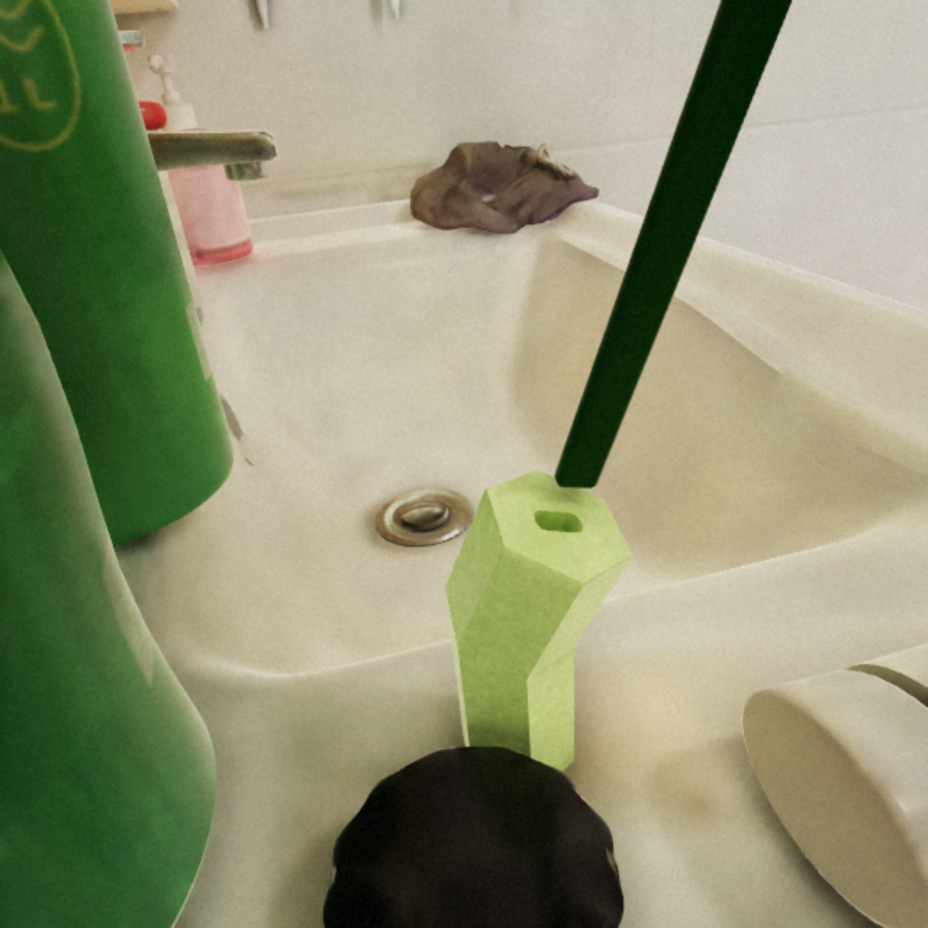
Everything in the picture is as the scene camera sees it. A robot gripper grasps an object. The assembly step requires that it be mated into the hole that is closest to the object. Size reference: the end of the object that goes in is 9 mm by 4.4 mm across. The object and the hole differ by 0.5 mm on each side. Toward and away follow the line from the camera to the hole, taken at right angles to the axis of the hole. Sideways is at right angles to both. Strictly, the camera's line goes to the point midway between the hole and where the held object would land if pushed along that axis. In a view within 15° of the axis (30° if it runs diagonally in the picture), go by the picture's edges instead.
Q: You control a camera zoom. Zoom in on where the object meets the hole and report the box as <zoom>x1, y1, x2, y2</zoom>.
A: <zoom>480, 350, 700, 570</zoom>
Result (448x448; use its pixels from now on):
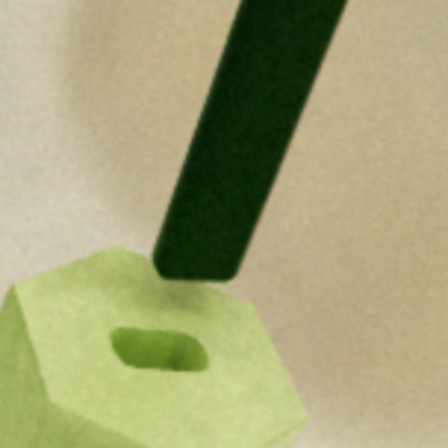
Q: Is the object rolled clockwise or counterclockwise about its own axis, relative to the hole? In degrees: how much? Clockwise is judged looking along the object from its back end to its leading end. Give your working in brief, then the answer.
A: Across its leading end, its midline runs from x=149, y=271 to x=232, y=276
Matched to the hole, that would run from x=149, y=272 to x=231, y=275
So it's rolled about 2° clockwise
Answer: 2° clockwise
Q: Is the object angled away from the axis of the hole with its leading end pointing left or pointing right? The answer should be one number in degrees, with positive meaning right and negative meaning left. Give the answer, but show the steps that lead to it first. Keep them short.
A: Leading end at x=190, y=274
20 mm back along its center line: x=254, y=105
If it were straight, that would be at x=273, y=113
The difference has a component of 20.7 px left
At about 11.03 px/mm, that's 20.7 / 11.03 = 1.9 mm
Its back end leans asin(1.9 / 20) = 5° that way, so its leading end points right
Answer: +5
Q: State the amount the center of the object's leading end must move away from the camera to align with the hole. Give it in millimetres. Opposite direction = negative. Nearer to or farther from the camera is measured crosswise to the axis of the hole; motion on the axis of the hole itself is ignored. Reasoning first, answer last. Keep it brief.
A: Leading end at x=190, y=274, hole at x=159, y=349
Gap along the axis ≈ 3.2 mm
Pushed straight in, it lands at x=178, y=297
Its miss has a component of 55.3 px away from the camera
Scale that way ≈ 6.05 px/mm
Offset = 55.3 / 6.05 = 9.1 mm
Answer: -9.1
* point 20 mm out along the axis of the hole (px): x=242, y=190
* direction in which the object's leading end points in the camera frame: [-0.20, 0.79, 0.58]
